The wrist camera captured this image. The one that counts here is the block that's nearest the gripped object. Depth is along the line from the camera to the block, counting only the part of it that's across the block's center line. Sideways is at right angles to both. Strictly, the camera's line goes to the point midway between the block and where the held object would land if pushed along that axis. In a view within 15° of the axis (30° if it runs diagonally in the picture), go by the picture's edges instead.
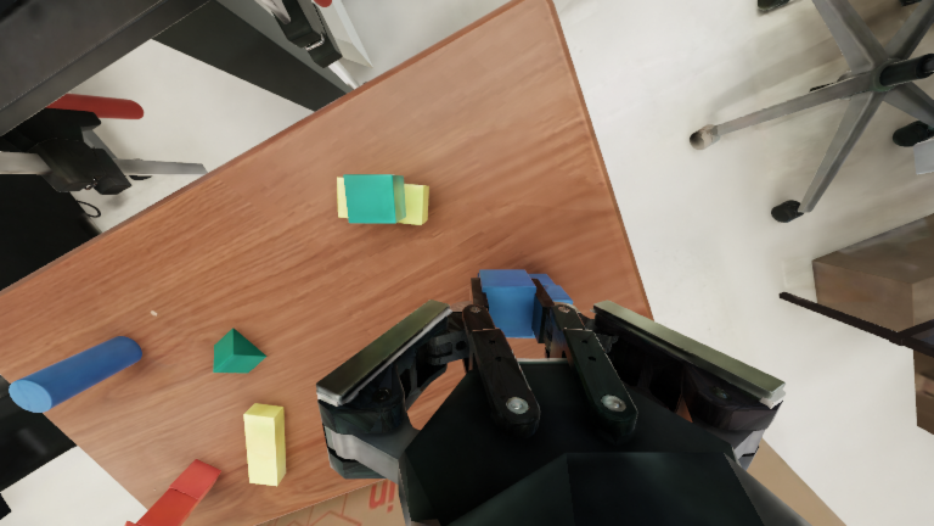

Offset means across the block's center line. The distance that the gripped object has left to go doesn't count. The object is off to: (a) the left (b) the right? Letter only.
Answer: a

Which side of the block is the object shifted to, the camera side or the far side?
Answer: The camera side, 27.4 mm.
